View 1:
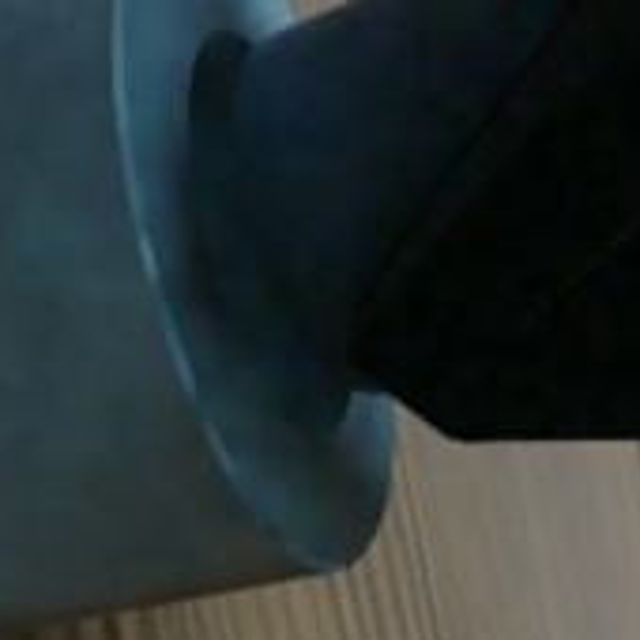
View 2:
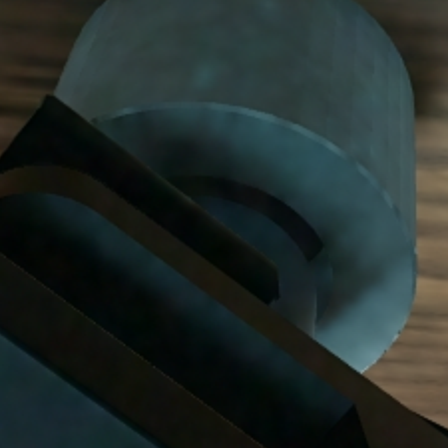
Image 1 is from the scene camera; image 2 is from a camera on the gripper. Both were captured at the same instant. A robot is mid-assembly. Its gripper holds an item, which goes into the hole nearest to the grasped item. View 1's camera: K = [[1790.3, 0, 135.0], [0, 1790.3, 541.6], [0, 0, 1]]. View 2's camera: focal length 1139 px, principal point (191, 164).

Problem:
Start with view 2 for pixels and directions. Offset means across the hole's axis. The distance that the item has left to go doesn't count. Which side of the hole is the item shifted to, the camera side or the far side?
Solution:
The camera side, 2 mm.
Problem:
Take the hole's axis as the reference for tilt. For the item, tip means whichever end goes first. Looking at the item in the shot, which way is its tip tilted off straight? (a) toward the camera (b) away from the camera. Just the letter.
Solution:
b
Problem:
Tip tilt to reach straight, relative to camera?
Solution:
11° toward the camera.
